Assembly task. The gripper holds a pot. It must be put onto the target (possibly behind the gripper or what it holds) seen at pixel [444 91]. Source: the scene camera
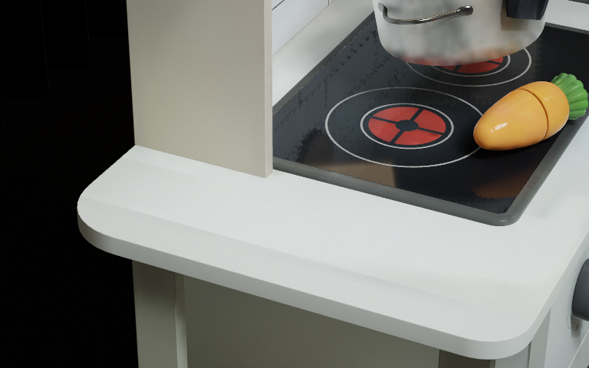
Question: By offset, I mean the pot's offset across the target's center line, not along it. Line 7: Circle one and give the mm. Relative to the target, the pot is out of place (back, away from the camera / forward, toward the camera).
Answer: Forward, toward the camera, 6.6 mm
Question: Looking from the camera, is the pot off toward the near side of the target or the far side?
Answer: Near side
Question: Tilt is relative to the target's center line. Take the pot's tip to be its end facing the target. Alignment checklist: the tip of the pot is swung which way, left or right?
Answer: right
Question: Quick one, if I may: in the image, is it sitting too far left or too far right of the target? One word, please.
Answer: right
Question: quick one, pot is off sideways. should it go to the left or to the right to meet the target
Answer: to the left
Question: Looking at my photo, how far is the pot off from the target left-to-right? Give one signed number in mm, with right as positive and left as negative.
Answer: +10.7 mm
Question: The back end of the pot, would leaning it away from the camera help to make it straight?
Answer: No
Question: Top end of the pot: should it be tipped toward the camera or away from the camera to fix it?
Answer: toward
